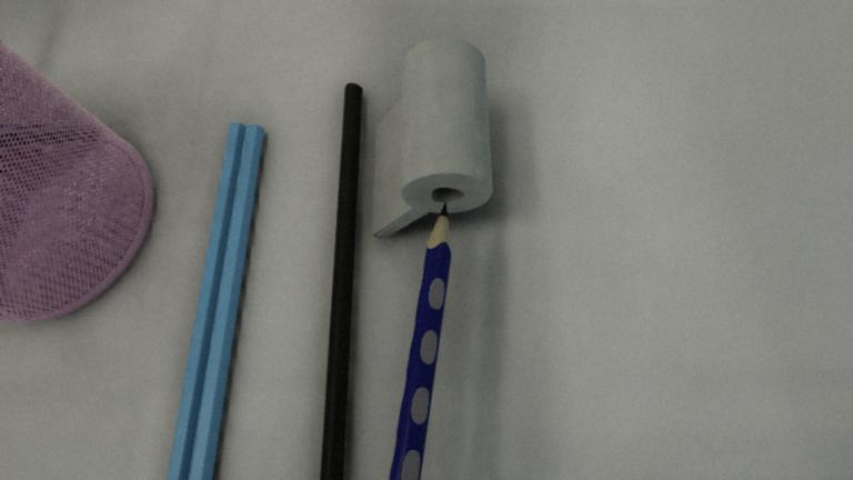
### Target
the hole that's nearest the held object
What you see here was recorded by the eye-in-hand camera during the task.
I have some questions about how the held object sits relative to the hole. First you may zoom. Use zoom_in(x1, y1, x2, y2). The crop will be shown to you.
zoom_in(380, 180, 510, 310)
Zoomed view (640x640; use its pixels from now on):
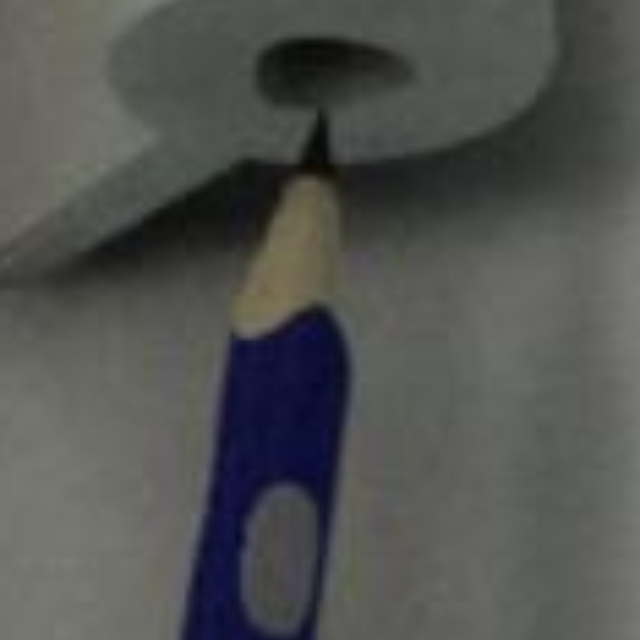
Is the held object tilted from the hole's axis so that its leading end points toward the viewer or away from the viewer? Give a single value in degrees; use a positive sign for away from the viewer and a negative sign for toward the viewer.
3.7
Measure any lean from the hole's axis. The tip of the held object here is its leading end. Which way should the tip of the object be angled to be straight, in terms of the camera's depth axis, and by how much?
Toward the camera, 3.7°
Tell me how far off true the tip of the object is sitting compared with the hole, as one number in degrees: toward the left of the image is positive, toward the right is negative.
-8.6°
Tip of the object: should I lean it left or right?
Left.
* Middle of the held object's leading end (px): x=323, y=113
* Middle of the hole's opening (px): x=328, y=73
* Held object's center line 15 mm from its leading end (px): x=287, y=350
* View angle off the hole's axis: 64.1°
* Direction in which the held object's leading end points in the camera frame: [0.15, -0.90, 0.40]
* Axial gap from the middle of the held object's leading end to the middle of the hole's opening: 2.6 mm
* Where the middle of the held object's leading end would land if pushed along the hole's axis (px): x=322, y=71
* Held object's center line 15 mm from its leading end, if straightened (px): x=328, y=359
